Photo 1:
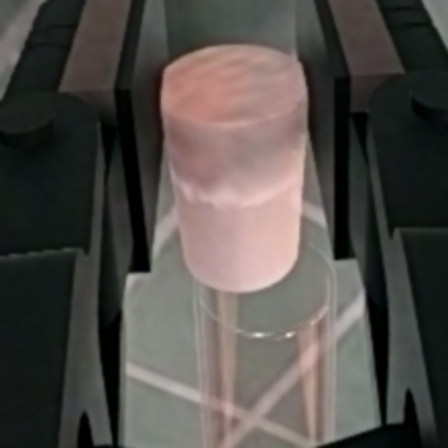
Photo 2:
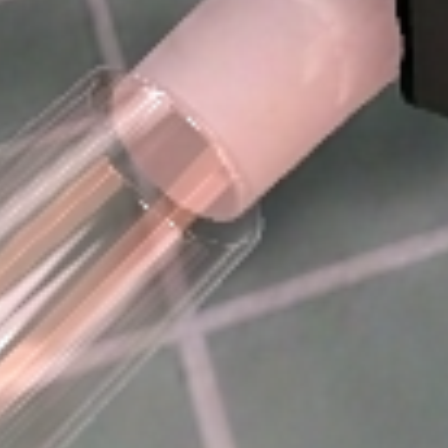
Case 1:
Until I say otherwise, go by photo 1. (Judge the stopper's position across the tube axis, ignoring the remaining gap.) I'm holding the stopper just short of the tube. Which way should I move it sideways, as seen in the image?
Right.

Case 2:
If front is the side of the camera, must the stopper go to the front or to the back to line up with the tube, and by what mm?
To the front, 3.0 mm.
